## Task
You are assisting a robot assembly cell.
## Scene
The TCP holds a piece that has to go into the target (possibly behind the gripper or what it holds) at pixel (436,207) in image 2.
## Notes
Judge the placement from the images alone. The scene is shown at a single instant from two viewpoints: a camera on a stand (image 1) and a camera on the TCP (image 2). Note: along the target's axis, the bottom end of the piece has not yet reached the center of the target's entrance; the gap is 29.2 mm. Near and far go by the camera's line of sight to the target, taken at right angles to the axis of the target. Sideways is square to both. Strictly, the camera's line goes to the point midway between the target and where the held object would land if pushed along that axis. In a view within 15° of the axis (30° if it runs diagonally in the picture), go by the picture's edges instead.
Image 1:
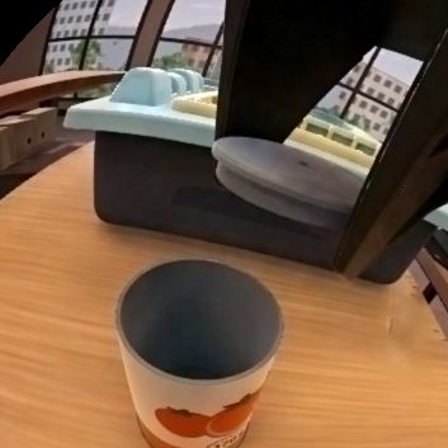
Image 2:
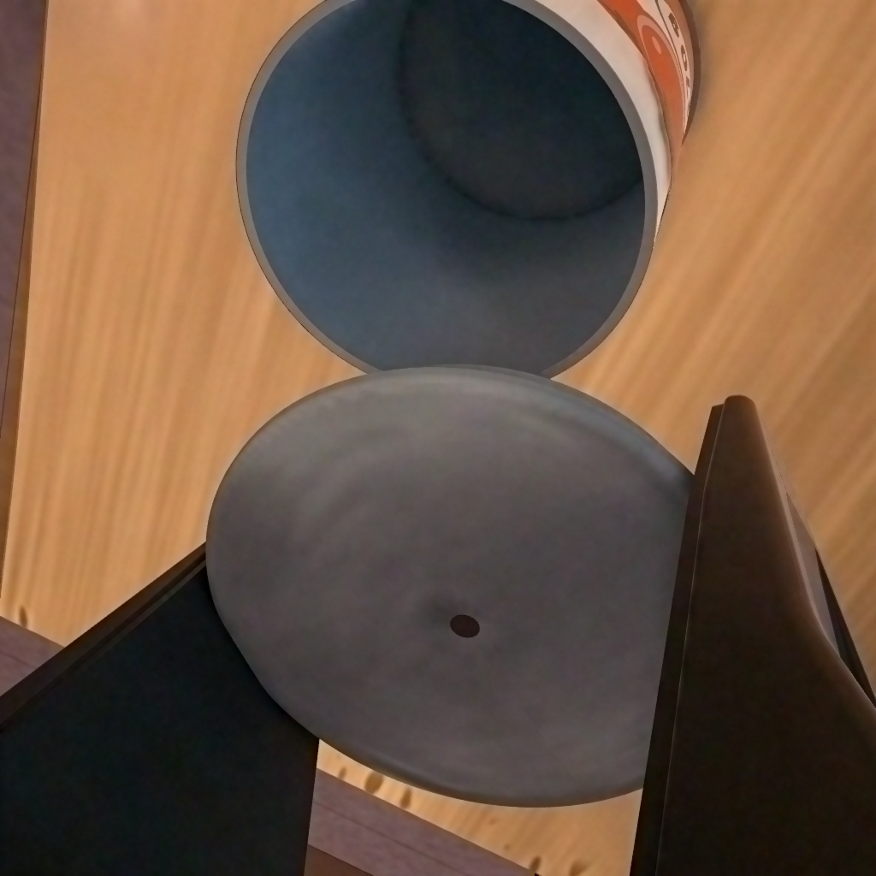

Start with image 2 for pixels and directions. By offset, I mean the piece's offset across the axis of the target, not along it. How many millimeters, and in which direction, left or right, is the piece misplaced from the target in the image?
19.8 mm, right
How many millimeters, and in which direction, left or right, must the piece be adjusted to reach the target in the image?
19.8 mm, left
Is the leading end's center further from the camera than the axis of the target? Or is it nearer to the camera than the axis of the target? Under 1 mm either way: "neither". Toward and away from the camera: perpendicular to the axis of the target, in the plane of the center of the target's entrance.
further
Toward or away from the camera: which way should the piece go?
Toward the camera
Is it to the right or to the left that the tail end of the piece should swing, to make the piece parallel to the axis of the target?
left
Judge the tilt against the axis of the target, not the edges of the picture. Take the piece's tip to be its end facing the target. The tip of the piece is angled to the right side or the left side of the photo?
It is angled to the left side.
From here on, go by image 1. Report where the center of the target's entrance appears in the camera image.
(201, 308)
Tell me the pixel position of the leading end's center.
(294, 189)
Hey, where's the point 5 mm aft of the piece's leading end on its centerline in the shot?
(301, 172)
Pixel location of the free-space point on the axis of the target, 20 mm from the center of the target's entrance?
(213, 241)
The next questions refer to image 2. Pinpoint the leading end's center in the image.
(483, 568)
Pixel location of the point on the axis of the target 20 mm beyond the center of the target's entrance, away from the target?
(374, 286)
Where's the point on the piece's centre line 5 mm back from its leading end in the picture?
(471, 607)
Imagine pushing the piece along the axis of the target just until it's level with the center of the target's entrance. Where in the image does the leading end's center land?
(543, 404)
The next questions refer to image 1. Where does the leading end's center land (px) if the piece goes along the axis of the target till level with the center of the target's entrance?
(262, 276)
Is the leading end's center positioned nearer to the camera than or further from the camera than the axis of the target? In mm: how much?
further, 19.9 mm
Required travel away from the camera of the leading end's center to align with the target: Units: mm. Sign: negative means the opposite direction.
-19.9
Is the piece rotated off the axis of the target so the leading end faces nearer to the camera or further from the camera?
nearer
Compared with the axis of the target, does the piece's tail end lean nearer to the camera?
no
